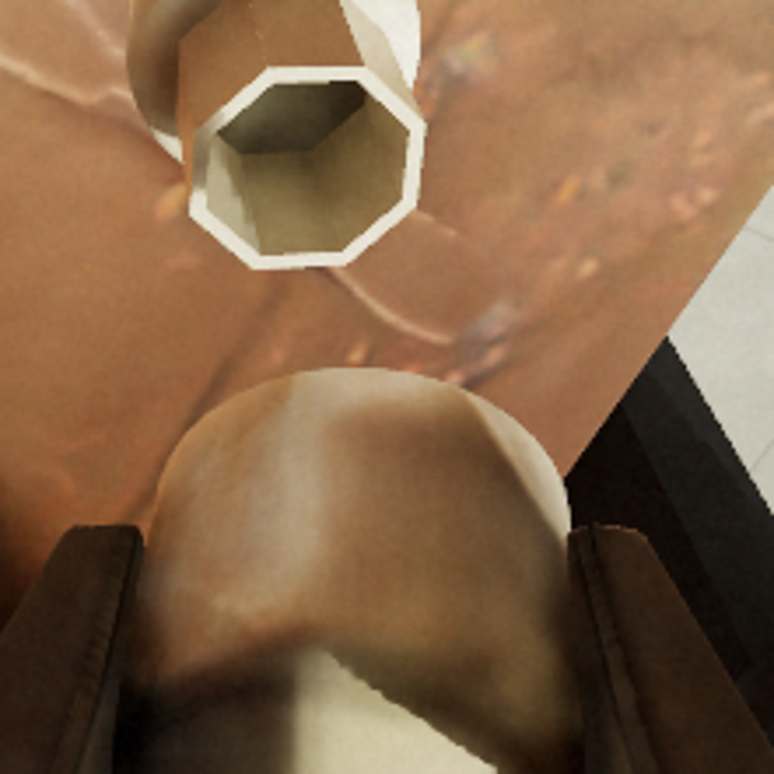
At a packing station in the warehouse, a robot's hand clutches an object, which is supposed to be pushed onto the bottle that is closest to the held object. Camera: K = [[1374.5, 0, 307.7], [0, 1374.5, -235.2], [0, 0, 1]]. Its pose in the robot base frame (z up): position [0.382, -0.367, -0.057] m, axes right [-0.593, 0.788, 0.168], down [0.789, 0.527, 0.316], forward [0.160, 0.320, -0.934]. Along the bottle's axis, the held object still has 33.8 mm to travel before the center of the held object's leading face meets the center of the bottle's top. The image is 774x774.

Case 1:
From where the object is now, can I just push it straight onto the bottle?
Not yet. Swing the object's tail end 15 degrees right, pivoting on its leading end. Move the object 2.8 mm right and 2.9 mm towards the camera. Then push it straight on.
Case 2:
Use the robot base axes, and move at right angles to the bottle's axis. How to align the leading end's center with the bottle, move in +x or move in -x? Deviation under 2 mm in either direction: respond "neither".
-x
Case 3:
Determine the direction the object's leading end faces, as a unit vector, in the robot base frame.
[-0.19, 0.16, -0.97]
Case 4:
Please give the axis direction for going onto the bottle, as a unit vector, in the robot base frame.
[0.00, 0.00, -1.00]
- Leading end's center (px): [361, 509]
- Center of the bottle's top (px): [307, 168]
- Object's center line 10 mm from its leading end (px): [354, 652]
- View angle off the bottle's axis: 36 degrees
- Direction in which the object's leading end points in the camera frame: [0.08, -0.37, 0.93]
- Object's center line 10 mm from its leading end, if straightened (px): [394, 643]
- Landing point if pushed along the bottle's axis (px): [285, 203]
